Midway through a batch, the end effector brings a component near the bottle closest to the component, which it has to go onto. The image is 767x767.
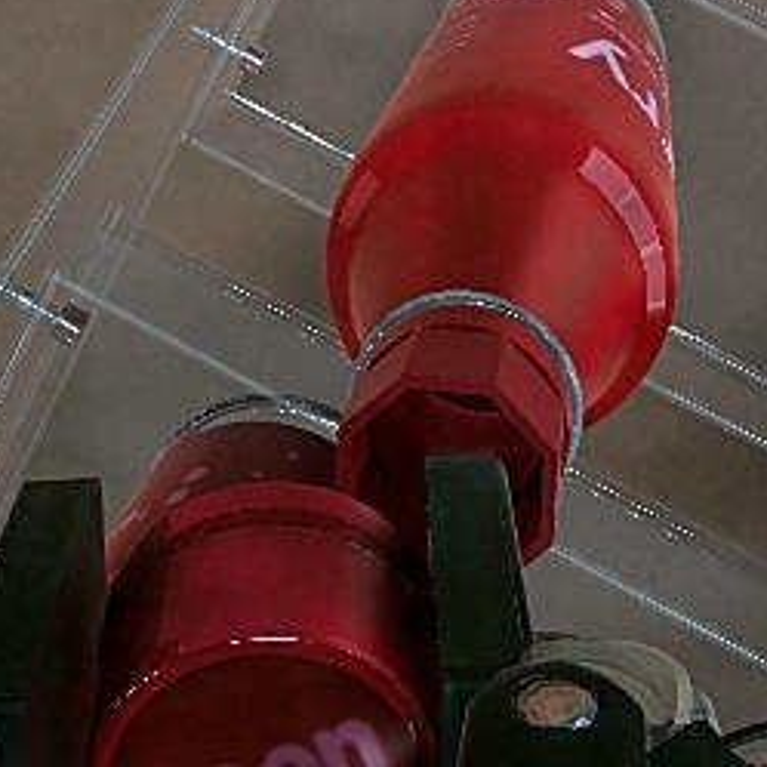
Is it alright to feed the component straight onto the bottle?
Not yet. Swing the component's back end 13° to the left and 5° nearer to the camera, pivoting on its leading end. Shift the component 11 mm to the right and 4 mm nearer to the camera. Then push it straight on.
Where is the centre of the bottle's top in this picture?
(444, 486)
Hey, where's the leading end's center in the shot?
(273, 632)
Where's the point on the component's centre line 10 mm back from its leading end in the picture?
(269, 719)
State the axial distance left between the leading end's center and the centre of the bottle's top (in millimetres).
26
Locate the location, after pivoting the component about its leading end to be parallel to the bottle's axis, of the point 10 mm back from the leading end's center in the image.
(245, 701)
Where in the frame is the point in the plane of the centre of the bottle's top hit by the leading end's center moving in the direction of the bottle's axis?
(330, 486)
